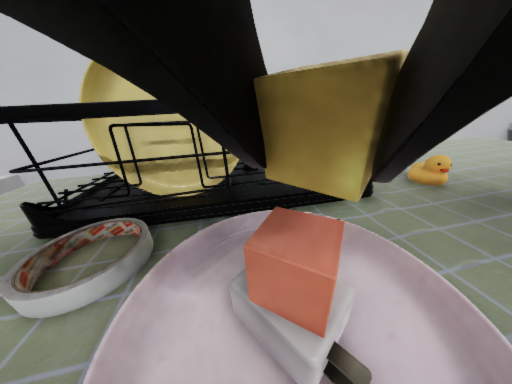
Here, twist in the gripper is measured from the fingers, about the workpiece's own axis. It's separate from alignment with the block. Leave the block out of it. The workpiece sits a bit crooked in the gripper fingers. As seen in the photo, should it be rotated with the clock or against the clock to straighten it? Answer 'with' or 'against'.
against
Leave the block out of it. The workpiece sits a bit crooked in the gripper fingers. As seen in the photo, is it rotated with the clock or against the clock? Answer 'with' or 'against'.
with
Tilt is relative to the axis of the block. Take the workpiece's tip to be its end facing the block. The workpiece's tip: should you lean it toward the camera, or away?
toward
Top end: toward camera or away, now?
toward
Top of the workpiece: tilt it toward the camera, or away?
Away
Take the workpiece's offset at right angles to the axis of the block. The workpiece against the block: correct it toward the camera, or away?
toward the camera
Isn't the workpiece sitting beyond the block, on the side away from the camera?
Yes
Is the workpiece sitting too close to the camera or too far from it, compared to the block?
Too far
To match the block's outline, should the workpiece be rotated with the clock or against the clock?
against
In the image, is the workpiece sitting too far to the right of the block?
Yes
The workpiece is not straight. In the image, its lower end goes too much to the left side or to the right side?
right
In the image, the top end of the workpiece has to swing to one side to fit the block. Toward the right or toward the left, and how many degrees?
Toward the right, 2.7°
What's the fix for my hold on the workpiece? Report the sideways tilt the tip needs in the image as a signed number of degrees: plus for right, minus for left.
-2.7°
